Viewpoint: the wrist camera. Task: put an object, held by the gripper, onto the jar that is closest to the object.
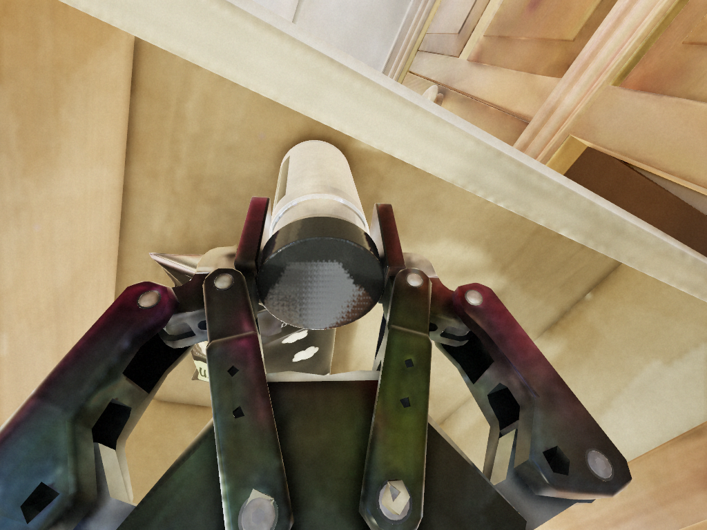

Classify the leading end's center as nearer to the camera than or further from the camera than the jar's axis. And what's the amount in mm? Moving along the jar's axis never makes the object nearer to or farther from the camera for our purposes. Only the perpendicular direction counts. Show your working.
Leading end at [321, 266], jar at [321, 258]
Gap along the axis ≈ 5.2 mm
Pushed straight on, it lands at [320, 258]
Its miss has a component of 0.2 px further from the camera
Scale that way ≈ 2.09 px/mm
Offset = 0.2 / 2.09 = 0.1 mm
=> 0.1 mm further
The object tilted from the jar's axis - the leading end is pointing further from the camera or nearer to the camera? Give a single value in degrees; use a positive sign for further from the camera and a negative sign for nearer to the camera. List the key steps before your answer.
If it were straight, the object would be seen about 37° from end-on
It's seen about 40° from end-on
Its tail end leans 40 - 37 = 3° further from the camera, so its leading end points nearer to the camera
=> -3
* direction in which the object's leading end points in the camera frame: [-0.11, -0.64, 0.76]
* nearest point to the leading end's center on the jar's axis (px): [321, 266]
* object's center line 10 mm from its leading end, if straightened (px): [321, 283]
